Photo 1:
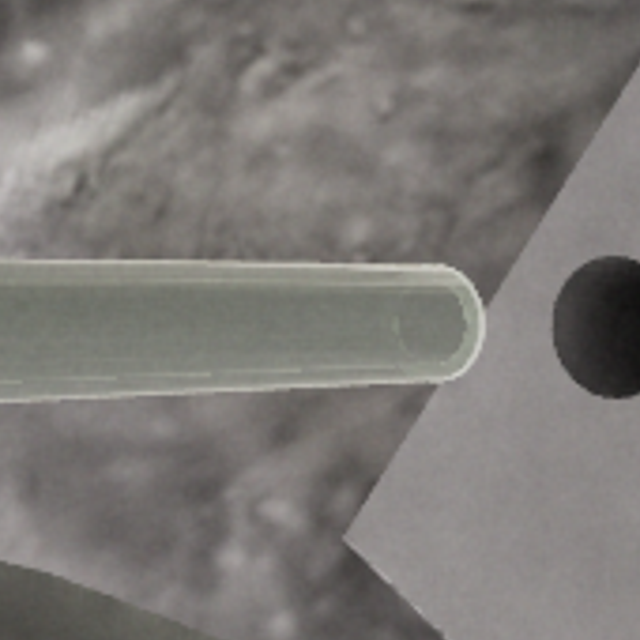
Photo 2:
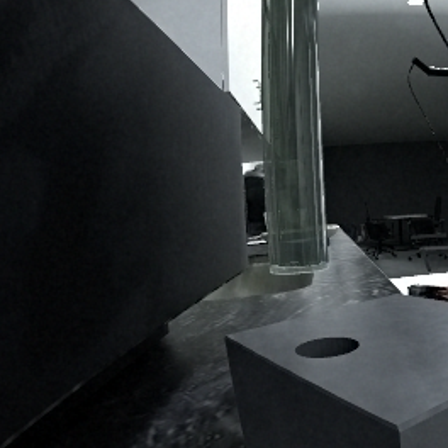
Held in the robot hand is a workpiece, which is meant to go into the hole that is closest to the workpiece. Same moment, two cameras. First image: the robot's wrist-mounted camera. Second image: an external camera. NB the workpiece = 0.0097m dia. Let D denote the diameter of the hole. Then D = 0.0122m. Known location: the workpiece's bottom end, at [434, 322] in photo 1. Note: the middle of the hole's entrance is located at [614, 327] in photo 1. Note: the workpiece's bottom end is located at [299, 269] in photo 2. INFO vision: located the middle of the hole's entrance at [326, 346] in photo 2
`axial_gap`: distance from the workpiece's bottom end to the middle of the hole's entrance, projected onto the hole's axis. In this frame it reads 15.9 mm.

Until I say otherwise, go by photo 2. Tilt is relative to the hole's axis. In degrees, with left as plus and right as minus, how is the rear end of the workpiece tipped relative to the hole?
-2°
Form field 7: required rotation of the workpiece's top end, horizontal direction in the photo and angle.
Left, 2°
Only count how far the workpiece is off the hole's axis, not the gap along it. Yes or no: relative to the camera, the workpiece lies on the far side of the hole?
No
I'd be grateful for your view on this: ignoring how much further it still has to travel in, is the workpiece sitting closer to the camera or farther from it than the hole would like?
closer
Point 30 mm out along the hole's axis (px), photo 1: [423, 321]
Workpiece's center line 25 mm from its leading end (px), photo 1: [263, 325]
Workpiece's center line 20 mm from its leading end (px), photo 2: [292, 147]
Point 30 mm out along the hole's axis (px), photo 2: [311, 184]
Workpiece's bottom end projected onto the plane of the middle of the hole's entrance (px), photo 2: [310, 361]
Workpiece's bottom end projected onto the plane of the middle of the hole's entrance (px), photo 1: [532, 325]
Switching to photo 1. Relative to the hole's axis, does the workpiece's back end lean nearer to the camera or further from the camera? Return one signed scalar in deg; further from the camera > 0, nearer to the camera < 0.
-1
